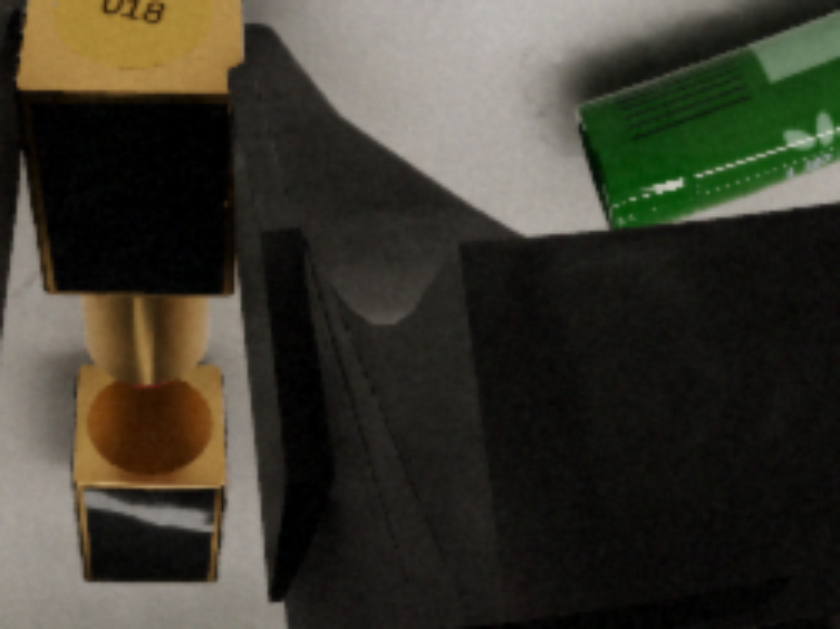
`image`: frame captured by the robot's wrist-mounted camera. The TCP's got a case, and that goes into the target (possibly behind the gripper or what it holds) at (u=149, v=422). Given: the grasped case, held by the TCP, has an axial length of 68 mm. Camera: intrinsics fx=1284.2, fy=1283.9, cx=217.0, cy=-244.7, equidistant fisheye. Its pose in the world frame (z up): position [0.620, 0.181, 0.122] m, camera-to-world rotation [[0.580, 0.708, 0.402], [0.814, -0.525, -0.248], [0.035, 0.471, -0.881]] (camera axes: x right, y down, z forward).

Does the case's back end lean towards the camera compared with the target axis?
yes

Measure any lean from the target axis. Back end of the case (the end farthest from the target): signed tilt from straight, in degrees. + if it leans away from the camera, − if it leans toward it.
-4°

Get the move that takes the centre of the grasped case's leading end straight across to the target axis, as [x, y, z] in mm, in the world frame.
[0.2, 0.2, -0.7]

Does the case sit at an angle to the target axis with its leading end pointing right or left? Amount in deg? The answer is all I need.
1° right

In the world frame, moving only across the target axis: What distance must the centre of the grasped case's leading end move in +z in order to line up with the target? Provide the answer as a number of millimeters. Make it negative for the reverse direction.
-1

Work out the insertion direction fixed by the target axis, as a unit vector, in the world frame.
[0.79, -0.61, 0.00]

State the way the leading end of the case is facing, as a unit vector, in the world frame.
[0.80, -0.59, -0.07]
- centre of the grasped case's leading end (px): [147, 352]
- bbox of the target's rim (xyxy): [87, 372, 212, 474]
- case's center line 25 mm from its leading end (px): [142, 252]
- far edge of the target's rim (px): [149, 372]
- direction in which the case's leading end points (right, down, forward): [-0.02, 0.85, 0.53]
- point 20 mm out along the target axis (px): [149, 350]
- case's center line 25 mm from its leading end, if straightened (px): [147, 242]
